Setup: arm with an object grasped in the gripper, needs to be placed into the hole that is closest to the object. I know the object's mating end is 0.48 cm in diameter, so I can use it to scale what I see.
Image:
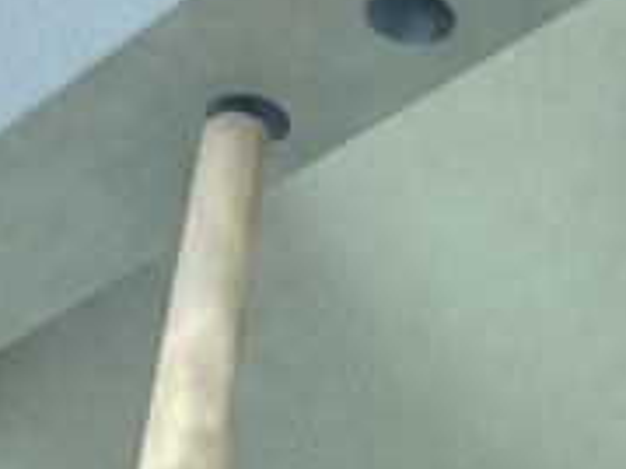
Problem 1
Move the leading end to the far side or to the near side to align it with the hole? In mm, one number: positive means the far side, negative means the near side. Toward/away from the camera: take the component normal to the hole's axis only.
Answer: 2.1
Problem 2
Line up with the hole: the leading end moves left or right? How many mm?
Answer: right, 0.5 mm
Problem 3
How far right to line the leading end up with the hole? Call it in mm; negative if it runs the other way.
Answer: 0.5
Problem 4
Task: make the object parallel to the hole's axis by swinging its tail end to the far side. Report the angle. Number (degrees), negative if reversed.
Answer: 10.2
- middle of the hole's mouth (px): [248, 119]
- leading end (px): [237, 133]
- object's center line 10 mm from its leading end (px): [218, 252]
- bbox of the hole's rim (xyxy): [205, 93, 291, 144]
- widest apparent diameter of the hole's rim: 87 px
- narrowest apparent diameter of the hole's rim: 48 px
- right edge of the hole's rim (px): [291, 128]
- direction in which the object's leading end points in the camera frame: [0.12, -0.79, 0.60]
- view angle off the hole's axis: 56.6 degrees
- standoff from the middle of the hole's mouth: 2.6 mm
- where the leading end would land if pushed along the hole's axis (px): [244, 99]
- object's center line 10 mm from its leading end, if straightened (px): [208, 267]
